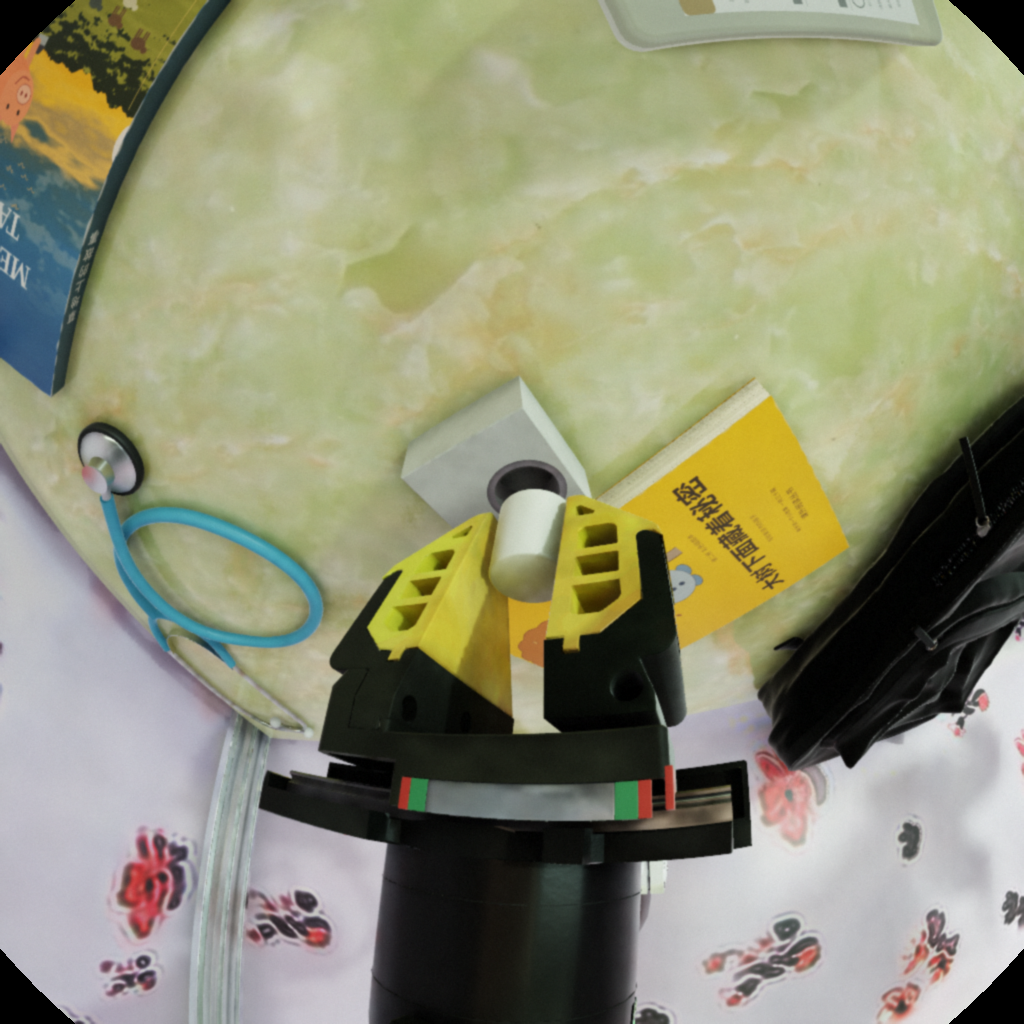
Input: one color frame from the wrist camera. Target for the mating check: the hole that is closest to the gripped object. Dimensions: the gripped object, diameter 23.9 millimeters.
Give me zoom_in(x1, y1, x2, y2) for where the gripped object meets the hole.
zoom_in(350, 340, 660, 650)
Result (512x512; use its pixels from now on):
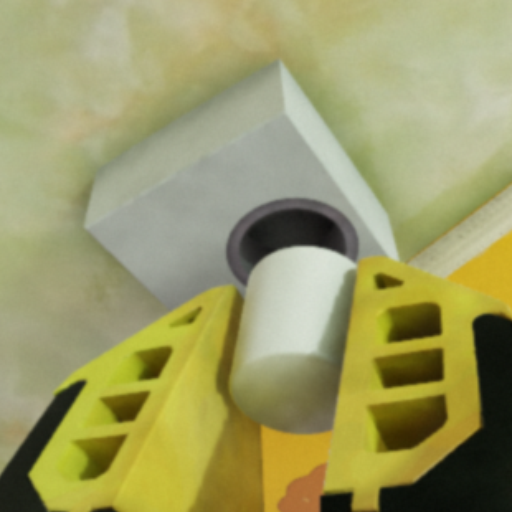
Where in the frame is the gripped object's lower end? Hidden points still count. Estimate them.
(308, 292)
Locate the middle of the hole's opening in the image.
(292, 251)
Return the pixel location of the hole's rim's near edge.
(287, 208)
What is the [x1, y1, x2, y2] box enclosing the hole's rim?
[239, 208, 346, 290]
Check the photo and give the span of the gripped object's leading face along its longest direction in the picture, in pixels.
122 px
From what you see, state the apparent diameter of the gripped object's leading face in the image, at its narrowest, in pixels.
88 px
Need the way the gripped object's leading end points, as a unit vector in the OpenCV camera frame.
[0.11, -0.69, 0.72]
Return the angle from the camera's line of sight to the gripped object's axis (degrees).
44°
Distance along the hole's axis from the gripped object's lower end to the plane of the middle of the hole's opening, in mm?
30 mm
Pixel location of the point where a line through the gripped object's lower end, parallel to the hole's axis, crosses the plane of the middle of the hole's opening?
(298, 201)
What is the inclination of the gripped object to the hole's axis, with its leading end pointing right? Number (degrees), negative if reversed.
9
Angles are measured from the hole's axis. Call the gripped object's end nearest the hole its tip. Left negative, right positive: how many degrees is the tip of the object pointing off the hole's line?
9°
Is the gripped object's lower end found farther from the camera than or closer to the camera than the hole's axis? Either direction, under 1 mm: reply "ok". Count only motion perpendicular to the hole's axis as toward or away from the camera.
Closer
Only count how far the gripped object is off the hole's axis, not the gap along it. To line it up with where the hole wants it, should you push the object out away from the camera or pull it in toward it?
Push out
